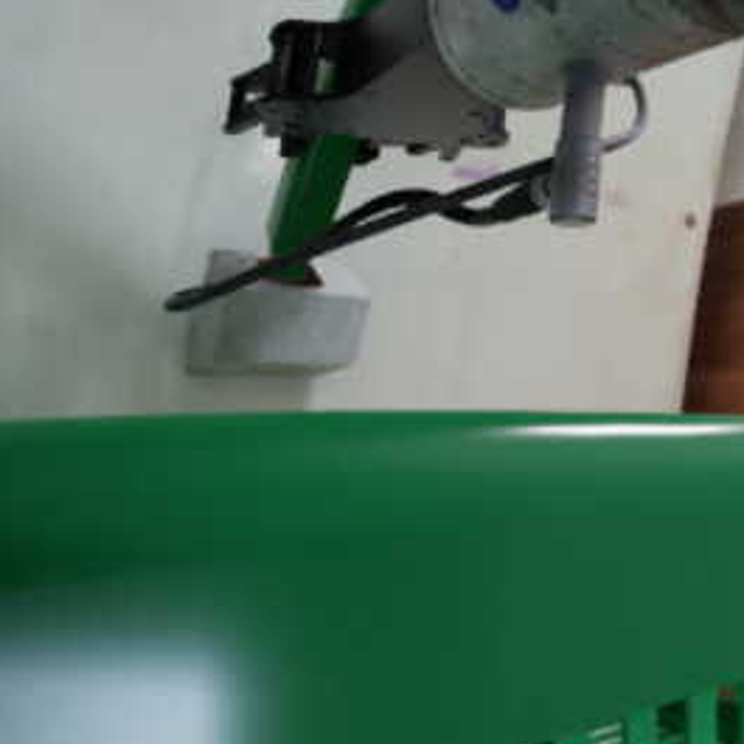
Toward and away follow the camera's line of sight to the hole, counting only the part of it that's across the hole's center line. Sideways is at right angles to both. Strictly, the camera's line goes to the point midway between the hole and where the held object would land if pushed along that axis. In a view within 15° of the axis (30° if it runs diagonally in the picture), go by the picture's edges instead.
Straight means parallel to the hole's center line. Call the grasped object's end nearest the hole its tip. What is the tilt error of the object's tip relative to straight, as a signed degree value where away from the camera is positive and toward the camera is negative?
+14°
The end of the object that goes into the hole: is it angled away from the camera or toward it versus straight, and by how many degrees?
Away from the camera, 14°
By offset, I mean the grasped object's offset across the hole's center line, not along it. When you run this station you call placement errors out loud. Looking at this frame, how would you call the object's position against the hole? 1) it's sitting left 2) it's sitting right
1
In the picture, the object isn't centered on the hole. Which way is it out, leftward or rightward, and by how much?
Leftward, 2.1 mm
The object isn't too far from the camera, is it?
No, it isn't.
